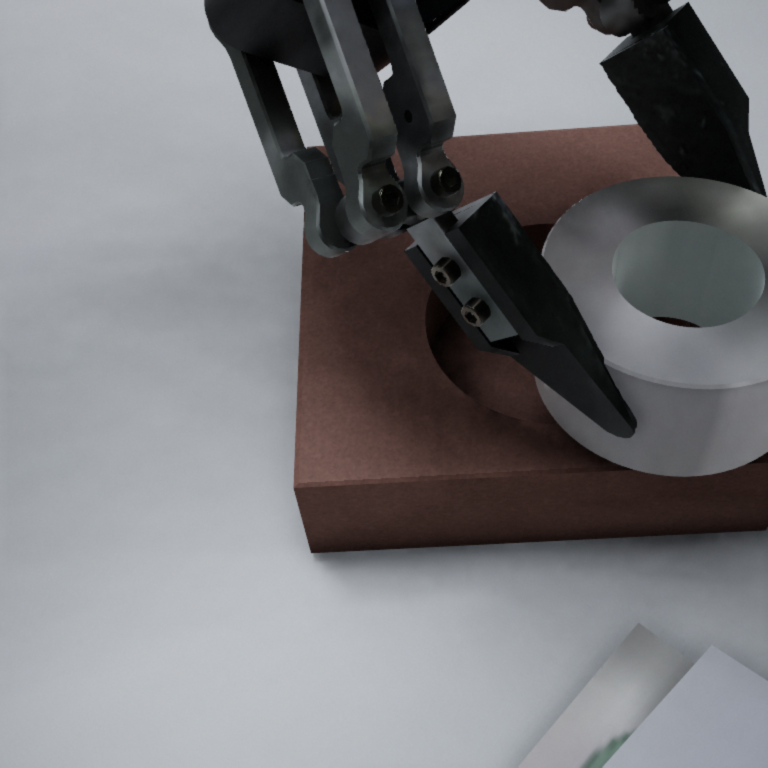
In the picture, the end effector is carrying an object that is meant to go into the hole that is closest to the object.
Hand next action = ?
Move the object 27.8 mm left and 11.7 mm away from the camera. Then push it straight in.
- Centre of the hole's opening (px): (556,316)
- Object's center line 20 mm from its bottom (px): (679,310)
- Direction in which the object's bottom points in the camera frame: [0.07, 0.61, 0.79]
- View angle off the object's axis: 39.9 degrees

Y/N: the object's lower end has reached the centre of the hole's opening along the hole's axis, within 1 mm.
Yes
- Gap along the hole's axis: 0.9 mm
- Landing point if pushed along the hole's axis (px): (665,369)
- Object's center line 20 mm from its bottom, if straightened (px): (678,312)
